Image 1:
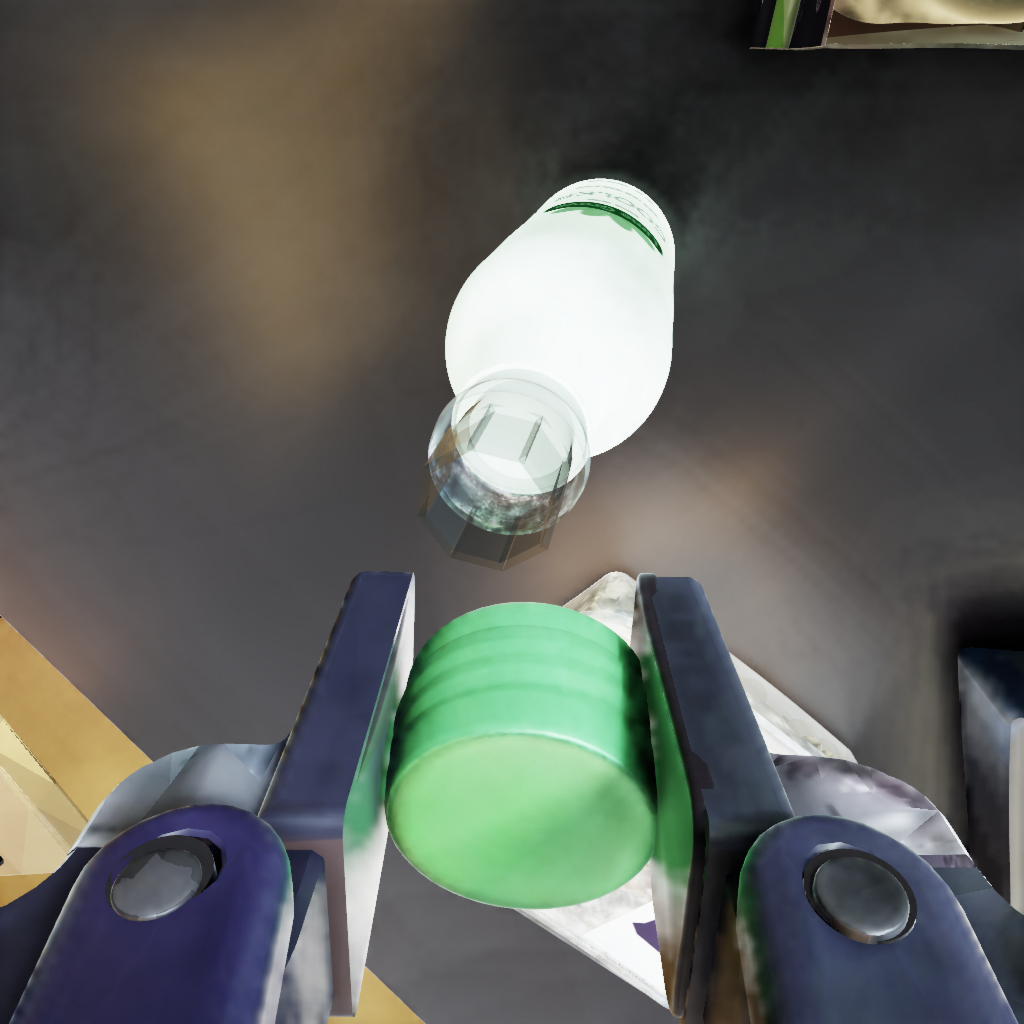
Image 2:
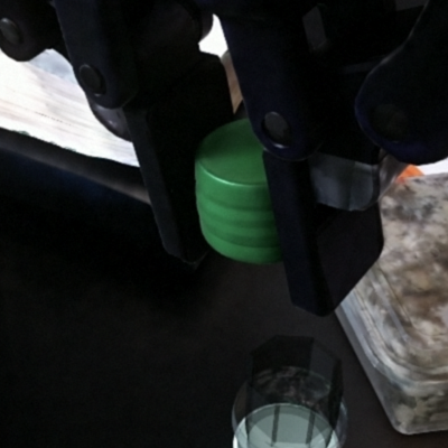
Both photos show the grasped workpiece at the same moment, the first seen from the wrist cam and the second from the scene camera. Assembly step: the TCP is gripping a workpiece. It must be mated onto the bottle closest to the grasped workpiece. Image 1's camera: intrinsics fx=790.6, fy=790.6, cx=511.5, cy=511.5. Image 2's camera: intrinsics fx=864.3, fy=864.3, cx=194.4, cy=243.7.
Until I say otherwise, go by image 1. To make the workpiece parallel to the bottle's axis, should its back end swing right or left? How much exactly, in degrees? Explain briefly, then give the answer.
Leading end at (529, 691)
10 mm back along its center line: (524, 763)
If it were straight, that would be at (511, 762)
The difference has a component of 12.9 px right
At about 10.39 px/mm, that's 12.9 / 10.39 = 1.2 mm
Its back end leans asin(1.2 / 10) = 7° that way, so its leading end points left
Final answer: left, 7 degrees

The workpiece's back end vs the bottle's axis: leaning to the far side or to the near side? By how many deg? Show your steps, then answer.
If it were straight, the workpiece would be seen about 44° from end-on
It's seen about 43° from end-on
Its back end leans 44 - 43 = 1° to the near side, so its leading end points to the far side
Final answer: near side, 1 degree

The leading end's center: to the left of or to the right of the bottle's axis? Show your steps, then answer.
Leading end at (529, 691), bottle at (486, 509)
Gap along the axis ≈ 31.7 mm
Pushed straight on, it lands at (568, 537)
Its miss has a component of 86.8 px right
Scale that way ≈ 7.07 px/mm
Offset = 86.8 / 7.07 = 12.3 mm
Final answer: right

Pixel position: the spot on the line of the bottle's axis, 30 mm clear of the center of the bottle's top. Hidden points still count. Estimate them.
(426, 644)

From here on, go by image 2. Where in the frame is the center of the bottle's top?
(295, 370)

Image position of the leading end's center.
(266, 225)

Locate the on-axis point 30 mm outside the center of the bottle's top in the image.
(307, 267)

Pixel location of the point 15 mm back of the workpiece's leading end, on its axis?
(262, 160)

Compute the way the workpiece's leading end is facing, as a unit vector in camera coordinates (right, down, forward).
[0.10, 0.79, 0.61]

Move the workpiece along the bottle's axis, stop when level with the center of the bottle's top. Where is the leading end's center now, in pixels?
(258, 335)

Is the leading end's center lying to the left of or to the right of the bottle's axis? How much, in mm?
left, 8.4 mm

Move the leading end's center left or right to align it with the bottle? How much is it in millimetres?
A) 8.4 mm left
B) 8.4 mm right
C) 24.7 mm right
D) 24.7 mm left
B
